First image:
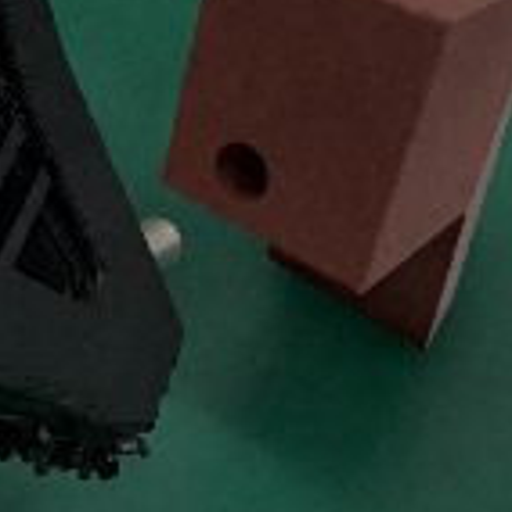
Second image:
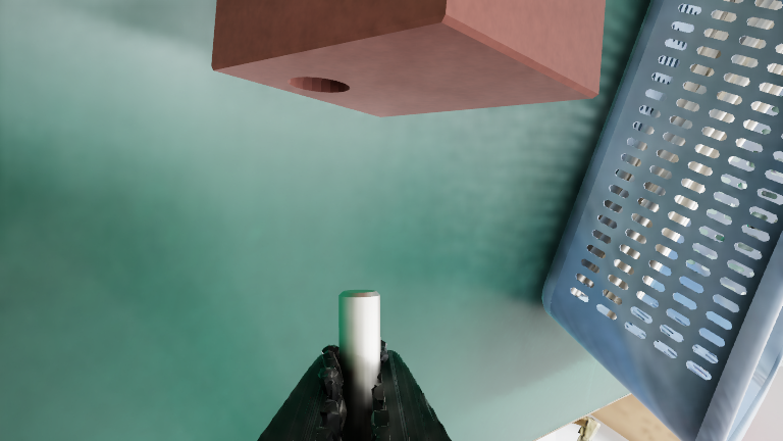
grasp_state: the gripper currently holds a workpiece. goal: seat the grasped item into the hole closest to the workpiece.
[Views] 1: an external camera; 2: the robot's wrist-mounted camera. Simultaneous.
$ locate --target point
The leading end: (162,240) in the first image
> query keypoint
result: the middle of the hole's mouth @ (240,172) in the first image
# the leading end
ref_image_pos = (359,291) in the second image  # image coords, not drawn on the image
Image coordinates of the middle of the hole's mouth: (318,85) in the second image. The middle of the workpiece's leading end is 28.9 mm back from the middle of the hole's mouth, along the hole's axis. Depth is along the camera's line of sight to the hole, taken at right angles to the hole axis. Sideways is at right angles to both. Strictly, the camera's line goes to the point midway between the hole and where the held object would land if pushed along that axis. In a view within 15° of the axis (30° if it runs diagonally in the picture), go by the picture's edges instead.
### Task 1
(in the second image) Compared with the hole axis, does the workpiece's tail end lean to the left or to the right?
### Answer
right
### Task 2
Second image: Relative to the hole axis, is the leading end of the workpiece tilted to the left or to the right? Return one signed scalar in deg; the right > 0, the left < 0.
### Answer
-5
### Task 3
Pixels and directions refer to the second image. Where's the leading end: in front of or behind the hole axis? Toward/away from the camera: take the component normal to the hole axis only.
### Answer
behind
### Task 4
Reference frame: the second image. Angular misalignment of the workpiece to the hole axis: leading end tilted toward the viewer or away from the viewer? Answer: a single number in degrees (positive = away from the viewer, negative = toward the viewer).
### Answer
1
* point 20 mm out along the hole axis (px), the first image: (153,219)
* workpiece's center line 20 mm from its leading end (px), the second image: (360,430)
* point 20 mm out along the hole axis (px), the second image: (307,225)
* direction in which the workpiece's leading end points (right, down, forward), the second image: [-0.01, -1.00, 0.02]
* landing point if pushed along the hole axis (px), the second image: (375,93)
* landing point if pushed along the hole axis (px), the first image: (291,167)
